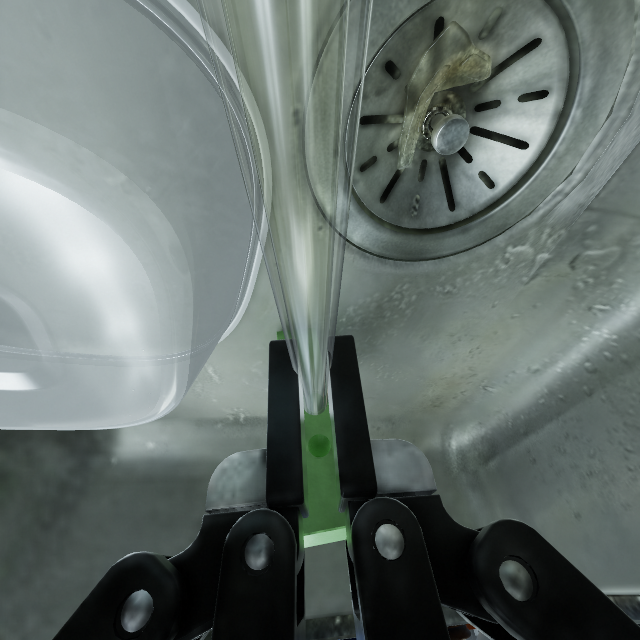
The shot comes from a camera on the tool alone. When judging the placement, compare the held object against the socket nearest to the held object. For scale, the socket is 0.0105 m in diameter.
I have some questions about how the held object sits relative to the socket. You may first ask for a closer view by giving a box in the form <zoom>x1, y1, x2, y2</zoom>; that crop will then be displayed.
<zoom>220, 340, 390, 510</zoom>
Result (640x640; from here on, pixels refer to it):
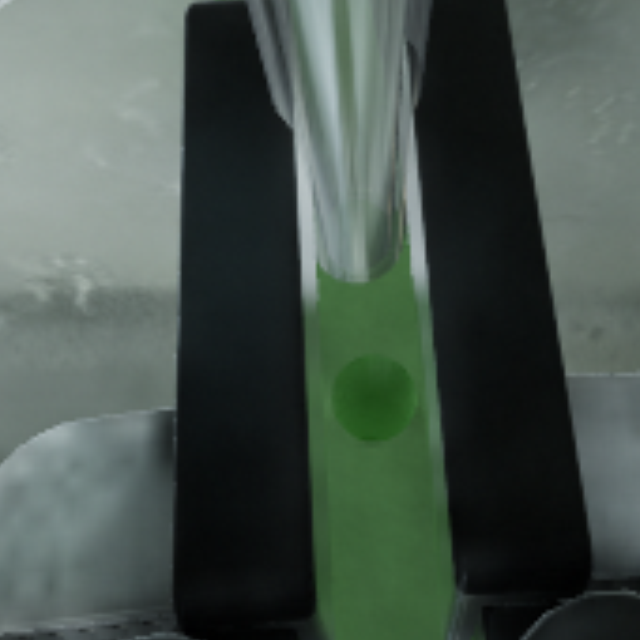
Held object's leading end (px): (357, 234)
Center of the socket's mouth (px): (374, 397)
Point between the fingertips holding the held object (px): (344, 71)
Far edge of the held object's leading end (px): (360, 187)
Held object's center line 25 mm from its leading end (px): (353, 177)
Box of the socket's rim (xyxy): [331, 354, 416, 441]
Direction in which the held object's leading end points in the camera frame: [0.00, 0.43, 0.90]
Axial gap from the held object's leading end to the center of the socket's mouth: 34.0 mm
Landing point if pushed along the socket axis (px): (351, 358)
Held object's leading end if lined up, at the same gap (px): (385, 278)
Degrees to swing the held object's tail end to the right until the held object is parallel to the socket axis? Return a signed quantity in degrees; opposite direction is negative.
1
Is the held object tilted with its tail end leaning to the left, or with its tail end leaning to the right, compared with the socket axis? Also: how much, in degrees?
Left, 1°
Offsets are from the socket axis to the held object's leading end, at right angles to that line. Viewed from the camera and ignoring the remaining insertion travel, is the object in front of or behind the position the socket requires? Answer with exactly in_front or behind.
behind
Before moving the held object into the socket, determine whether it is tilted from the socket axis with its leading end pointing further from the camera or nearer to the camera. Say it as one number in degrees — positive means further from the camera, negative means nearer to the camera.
15
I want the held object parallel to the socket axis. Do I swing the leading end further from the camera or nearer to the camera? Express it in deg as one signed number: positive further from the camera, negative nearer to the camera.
-15
